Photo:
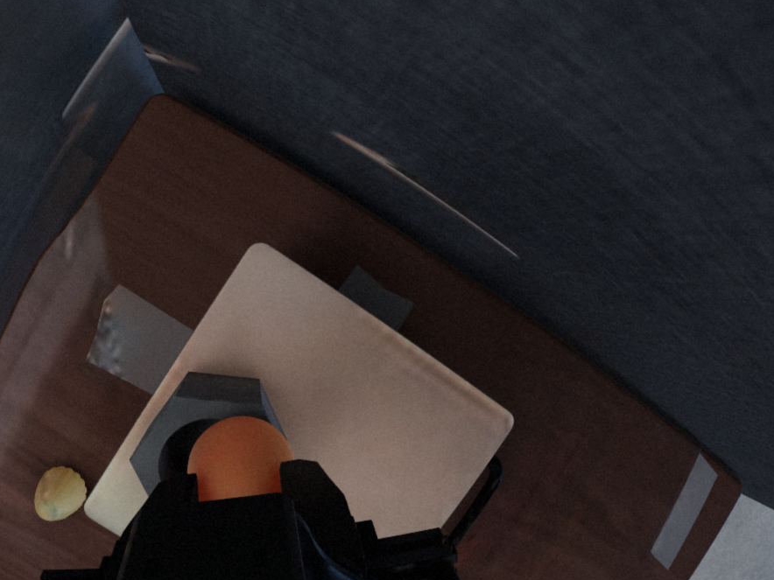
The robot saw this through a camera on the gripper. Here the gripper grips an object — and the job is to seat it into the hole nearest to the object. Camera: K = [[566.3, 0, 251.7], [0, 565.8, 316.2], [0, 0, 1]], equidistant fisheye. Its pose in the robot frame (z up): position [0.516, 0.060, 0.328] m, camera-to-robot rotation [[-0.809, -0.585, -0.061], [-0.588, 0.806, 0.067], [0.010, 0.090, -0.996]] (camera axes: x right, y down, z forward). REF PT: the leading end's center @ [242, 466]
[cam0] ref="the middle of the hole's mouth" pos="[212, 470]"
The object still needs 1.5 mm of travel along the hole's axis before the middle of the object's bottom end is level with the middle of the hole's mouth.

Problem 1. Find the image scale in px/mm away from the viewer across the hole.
2.7

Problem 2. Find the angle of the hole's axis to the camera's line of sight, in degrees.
21.0°

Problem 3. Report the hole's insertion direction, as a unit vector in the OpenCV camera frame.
[-0.01, -0.09, 1.00]

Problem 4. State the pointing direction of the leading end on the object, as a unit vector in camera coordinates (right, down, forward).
[-0.01, -0.09, 1.00]

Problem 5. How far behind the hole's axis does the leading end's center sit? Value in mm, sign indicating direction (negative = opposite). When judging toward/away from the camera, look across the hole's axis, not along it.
-3.1

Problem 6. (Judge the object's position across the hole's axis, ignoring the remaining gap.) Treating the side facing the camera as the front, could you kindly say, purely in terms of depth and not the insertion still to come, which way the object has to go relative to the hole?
Toward the back

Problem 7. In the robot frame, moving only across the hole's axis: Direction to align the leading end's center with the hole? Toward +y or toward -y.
+y

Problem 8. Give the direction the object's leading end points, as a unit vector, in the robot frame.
[0.00, 0.00, -1.00]

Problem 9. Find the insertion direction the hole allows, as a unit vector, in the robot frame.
[0.00, 0.00, -1.00]

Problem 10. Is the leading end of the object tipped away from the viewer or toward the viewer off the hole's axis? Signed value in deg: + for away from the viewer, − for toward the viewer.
0.1

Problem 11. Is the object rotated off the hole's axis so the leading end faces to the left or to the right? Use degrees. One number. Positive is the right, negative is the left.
-0.1
